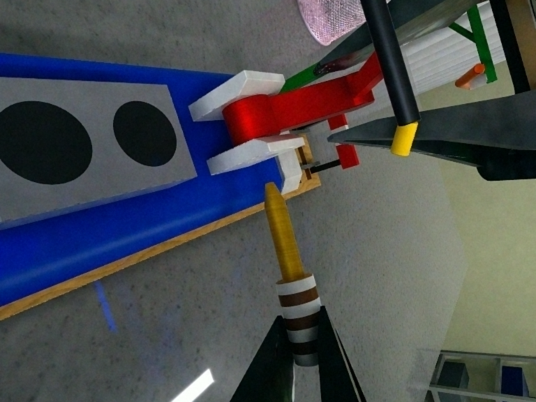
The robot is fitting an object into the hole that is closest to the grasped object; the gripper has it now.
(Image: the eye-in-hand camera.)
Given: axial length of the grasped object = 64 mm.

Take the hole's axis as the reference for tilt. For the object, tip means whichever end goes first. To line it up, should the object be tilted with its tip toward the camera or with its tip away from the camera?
Tilt it 11° with its tip toward the camera.

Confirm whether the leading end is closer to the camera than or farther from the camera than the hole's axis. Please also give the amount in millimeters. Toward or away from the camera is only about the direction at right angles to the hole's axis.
Can't tell exactly from this view: probably between 14 mm closer and 10 mm farther. A closer look or another angle would help.
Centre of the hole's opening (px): (263, 157)
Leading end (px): (269, 183)
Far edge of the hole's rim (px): (263, 158)
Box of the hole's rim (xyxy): [250, 153, 276, 161]
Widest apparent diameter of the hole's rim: 28 px
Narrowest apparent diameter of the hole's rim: 2 px
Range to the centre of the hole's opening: 12.0 cm
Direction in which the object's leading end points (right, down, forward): [-0.25, -0.96, 0.12]
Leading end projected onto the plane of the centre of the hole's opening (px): (261, 158)
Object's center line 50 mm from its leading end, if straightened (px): (307, 309)
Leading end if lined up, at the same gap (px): (270, 182)
